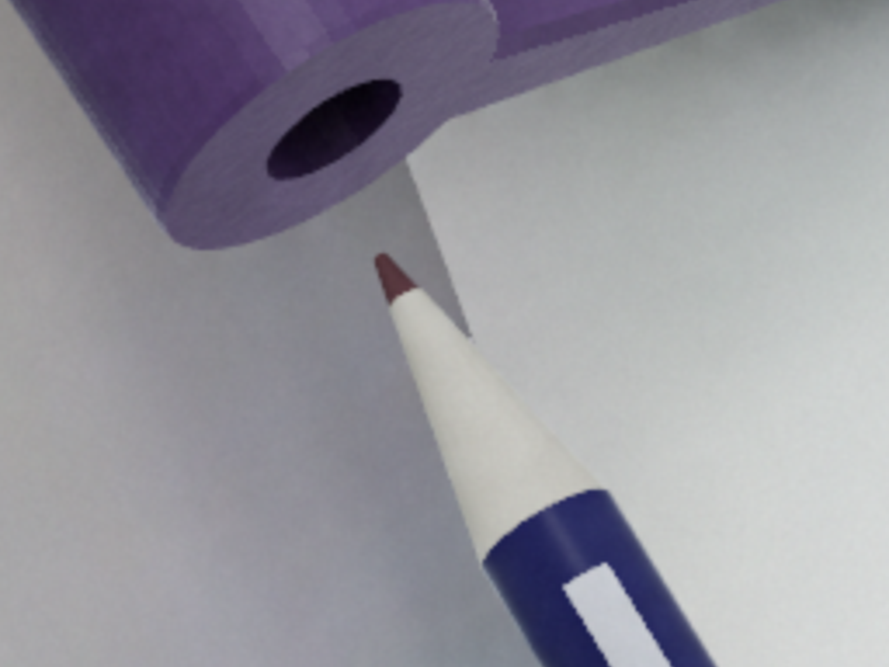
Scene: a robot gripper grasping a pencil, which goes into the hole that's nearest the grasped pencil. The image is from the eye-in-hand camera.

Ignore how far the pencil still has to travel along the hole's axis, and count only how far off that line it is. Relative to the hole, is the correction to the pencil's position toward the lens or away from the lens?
Away from the lens

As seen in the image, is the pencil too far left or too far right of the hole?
Too far left

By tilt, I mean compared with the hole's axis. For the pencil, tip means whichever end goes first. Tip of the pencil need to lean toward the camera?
Yes

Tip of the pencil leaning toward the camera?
No

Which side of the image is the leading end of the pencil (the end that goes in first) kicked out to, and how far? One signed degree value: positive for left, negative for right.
-3°
